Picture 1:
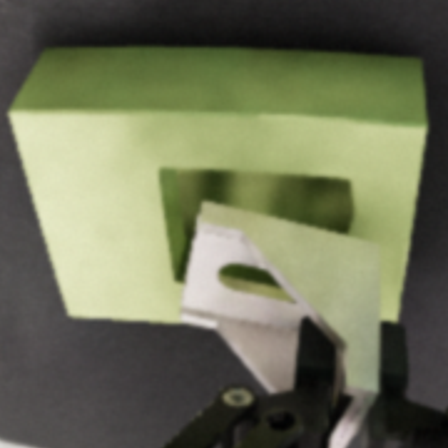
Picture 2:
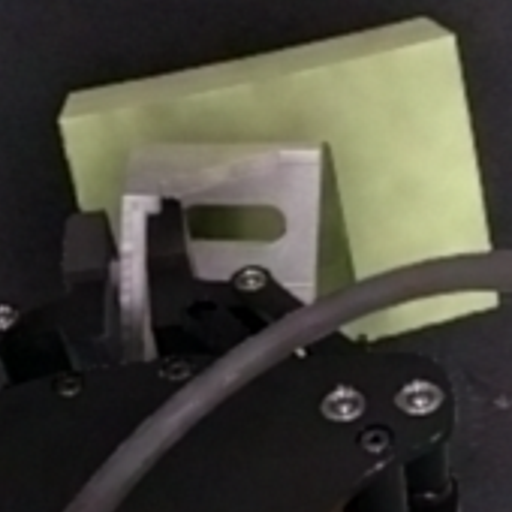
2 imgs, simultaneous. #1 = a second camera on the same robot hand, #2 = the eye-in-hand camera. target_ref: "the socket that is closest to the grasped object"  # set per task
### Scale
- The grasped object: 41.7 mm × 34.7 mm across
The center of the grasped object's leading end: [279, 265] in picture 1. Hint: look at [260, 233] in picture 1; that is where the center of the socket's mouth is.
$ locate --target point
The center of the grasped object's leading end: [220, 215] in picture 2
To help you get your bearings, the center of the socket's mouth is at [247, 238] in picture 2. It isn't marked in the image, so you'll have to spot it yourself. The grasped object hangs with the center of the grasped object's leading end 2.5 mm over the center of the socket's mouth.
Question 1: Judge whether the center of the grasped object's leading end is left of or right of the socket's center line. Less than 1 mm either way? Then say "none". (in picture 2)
Left
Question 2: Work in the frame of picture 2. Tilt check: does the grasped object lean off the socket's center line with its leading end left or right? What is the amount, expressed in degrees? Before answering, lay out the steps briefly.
Leading end at [220, 215]
30 mm back along its center line: [228, 266]
If it were straight, that would be at [228, 270]
The difference has a component of 0.1 px right
At about 5.44 px/mm, that's 0.1 / 5.44 = 0.0 mm
Its rear end leans asin(0.0 / 30) = 0° that way
Final answer: 0°
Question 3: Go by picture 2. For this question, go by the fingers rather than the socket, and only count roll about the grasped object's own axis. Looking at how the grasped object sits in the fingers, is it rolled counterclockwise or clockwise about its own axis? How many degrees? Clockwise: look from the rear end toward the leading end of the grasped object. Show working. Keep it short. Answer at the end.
Across its leading end, its midline runs from [136, 213] to [304, 215]
Square in the fingers, that would run from [137, 229] to [303, 199]
So it's rolled about 12° clockwise
Final answer: Clockwise, 12°
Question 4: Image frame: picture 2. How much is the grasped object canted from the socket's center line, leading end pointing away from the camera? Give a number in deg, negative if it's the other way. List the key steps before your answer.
If it were straight, the grasped object would be seen about 20° from end-on
It's seen about 19° from end-on
Its rear end leans 20 - 19 = 1° towards the camera, so its leading end points away from the camera
Final answer: 1
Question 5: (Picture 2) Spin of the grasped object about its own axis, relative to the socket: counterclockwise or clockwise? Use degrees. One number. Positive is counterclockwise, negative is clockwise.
-13
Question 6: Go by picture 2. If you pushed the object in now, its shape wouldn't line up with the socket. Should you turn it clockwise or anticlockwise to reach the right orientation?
Turn it anticlockwise.
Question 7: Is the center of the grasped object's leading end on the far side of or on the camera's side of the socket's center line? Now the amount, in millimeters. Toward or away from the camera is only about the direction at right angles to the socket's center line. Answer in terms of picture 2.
Camera's side, 7.2 mm
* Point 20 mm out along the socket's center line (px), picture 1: [249, 299]
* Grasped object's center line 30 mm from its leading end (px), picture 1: [265, 372]
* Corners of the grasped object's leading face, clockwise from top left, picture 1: [205, 237], [359, 271], [349, 293], [199, 260]
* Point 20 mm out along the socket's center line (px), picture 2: [254, 273]
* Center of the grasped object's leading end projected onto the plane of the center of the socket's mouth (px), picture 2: [220, 211]
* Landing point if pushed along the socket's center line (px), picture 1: [280, 257]
